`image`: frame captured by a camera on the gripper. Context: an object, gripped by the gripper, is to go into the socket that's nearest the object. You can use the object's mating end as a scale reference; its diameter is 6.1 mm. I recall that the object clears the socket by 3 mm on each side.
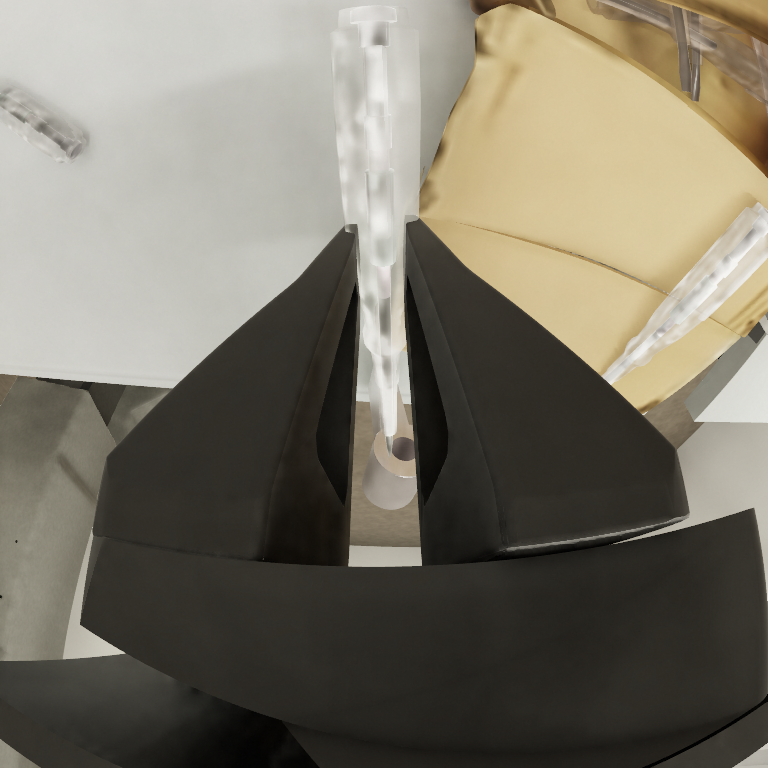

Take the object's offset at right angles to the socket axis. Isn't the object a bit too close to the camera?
Yes
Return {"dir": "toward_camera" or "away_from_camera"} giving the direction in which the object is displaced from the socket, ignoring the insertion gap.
{"dir": "toward_camera"}
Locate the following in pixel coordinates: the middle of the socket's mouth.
[404, 448]
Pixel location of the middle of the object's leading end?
[389, 453]
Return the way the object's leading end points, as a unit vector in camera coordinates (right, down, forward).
[0.03, 0.66, 0.75]
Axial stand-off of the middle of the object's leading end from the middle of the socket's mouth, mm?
4.5 mm
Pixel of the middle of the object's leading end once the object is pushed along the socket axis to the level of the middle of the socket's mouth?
[387, 458]
